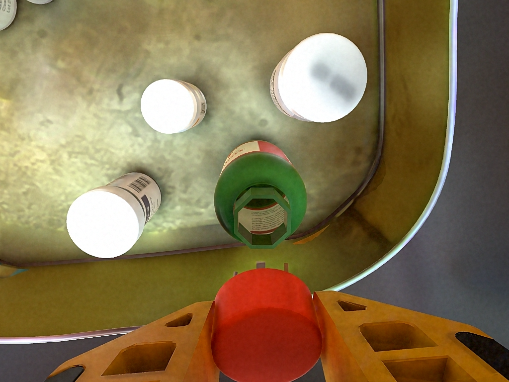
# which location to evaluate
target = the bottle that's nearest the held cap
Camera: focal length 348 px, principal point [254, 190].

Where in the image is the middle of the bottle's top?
[262, 222]

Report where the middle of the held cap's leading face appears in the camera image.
[263, 306]

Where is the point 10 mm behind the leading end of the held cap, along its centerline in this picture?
[265, 335]

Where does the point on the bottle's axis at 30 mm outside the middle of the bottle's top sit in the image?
[266, 258]

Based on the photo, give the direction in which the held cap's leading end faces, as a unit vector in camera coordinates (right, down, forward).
[-0.04, -0.44, 0.90]

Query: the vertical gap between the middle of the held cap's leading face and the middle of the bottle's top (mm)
33.8 mm

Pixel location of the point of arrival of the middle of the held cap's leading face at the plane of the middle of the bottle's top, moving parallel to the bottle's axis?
[259, 254]

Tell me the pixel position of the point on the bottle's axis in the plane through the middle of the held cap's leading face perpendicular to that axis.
[267, 265]

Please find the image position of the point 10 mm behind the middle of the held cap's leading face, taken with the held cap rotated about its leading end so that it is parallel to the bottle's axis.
[265, 329]

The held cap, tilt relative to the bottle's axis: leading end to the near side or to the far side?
near side

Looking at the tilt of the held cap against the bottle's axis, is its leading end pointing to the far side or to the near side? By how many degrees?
near side, 12°

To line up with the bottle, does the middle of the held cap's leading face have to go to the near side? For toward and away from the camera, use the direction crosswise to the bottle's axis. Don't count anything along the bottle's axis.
yes
